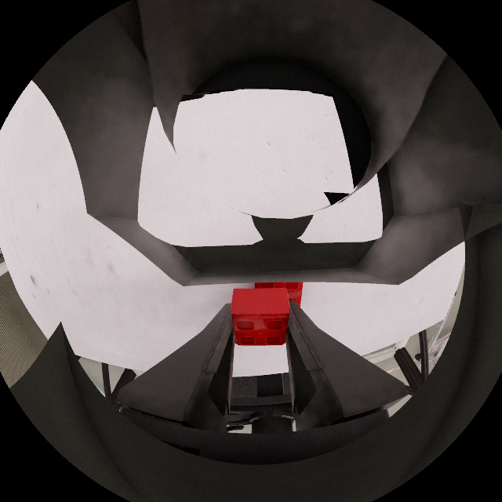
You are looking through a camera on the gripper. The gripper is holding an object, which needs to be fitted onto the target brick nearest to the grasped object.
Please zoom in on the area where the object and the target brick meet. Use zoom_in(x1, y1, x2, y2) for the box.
zoom_in(180, 220, 320, 360)
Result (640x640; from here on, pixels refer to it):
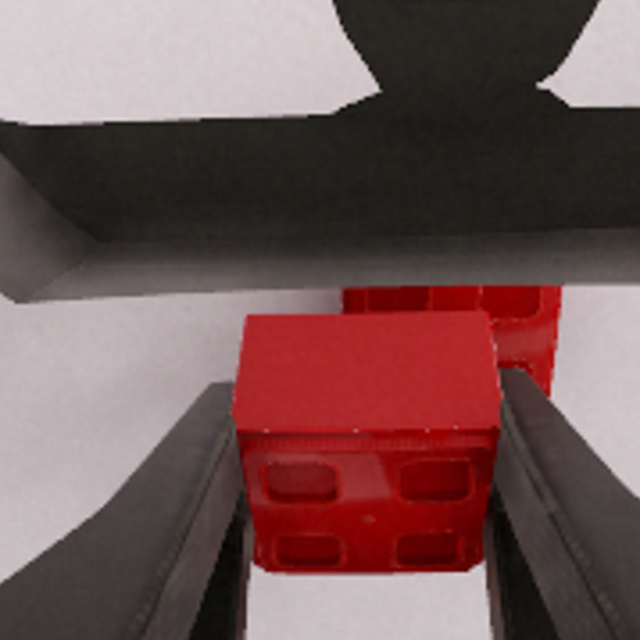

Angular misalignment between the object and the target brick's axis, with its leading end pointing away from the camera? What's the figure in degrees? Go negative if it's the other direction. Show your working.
If it were straight, the object would be seen about 38° from end-on
It's seen about 49° from end-on
Its tail end leans 49 - 38 = 11° farther from the camera, so its leading end points closer to the camera
So: -11

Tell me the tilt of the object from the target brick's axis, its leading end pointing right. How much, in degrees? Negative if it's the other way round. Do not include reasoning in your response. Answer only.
1

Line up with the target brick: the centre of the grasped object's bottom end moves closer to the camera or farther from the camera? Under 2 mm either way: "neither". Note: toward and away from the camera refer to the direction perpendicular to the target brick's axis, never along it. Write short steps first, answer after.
Leading end at [367, 393], target brick at [453, 343]
Gap along the axis ≈ 5.3 mm
Pushed straight on, it lands at [367, 370]
Its miss has a component of 20.1 px farther from the camera
Scale that way ≈ 5.67 px/mm
Offset = 20.1 / 5.67 = 3.5 mm
So: Closer

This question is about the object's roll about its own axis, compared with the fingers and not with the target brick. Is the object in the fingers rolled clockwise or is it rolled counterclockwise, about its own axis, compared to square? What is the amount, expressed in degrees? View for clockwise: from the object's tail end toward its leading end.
0 degrees
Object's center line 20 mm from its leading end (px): [368, 513]
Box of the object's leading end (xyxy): [243, 309, 489, 460]
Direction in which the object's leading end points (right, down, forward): [0.03, -0.53, 0.84]
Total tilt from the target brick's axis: 10 degrees
